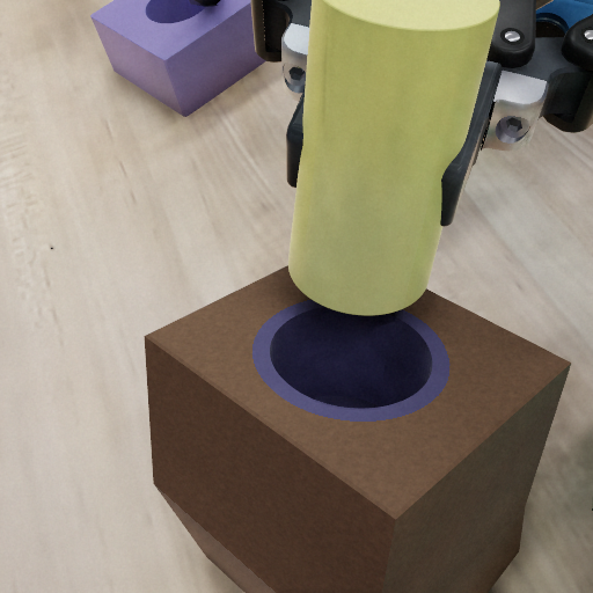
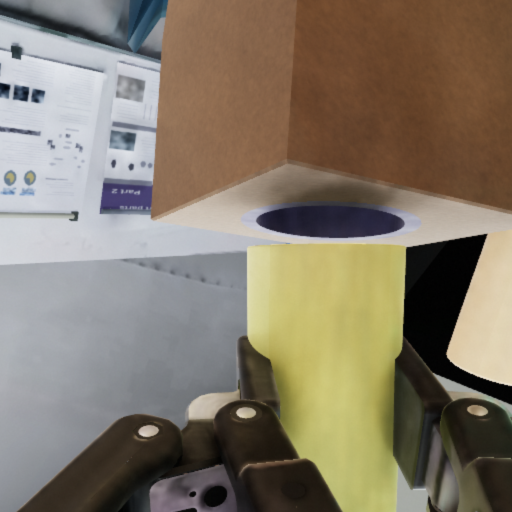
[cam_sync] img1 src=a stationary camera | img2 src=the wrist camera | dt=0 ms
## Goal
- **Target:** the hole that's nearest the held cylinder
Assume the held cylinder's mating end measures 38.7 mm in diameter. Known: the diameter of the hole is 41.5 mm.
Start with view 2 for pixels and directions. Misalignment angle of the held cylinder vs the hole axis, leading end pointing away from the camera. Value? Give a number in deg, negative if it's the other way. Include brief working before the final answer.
If it were straight, the held cylinder would be seen about 80° from end-on
It's seen about 88° from end-on
Its rear end leans 88 - 80 = 8° further from the camera, so its leading end points nearer to the camera
=> -8
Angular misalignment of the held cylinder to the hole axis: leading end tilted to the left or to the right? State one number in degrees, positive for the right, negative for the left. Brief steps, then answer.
Leading end at (324, 246)
50 mm back along its center line: (319, 446)
If it were straight, that would be at (311, 451)
The difference has a component of 7.8 px to the right
At about 4.09 px/mm, that's 7.8 / 4.09 = 1.9 mm
Its rear end leans asin(1.9 / 50) = 2° that way, so its leading end points to the left
=> -2
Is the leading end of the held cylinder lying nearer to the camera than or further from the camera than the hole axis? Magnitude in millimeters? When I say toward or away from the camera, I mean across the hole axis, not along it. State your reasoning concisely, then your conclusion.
View 2: leading end at (324, 246), hole at (329, 223)
View 1: leading end at (358, 267), hole at (351, 352)
Let g be the gap along the axis, d the offset away from view 2's camera, and s the offset to the right in view 2
s ≈ -0.8 mm
In view 2 it looks 5.5 mm out along the axis: 0.98 g + 0.21 d = 5.5
In view 1 it looks 22.9 mm out along the axis: 0.79 g - 0.61 d = 22.9
Solving: g = 10.7 mm, d = -23.7 mm
=> nearer, 23.7 mm
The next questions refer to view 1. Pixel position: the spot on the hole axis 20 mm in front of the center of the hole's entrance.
(359, 285)
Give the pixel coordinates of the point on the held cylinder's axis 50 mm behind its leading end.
(387, 98)
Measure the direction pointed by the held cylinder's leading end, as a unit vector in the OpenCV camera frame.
[-0.08, 0.74, 0.67]
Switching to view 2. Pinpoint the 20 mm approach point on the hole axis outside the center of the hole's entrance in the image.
(324, 294)
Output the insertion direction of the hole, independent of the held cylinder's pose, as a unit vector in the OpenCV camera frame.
[0.06, -1.00, 0.01]
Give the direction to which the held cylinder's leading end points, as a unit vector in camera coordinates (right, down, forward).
[0.00, -0.99, -0.12]
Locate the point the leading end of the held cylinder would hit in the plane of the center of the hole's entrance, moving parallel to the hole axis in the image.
(327, 202)
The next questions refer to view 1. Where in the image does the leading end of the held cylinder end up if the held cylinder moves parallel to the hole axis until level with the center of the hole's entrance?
(354, 300)
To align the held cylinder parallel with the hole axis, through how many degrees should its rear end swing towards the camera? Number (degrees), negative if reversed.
-8
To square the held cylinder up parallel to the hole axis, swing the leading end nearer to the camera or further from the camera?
nearer
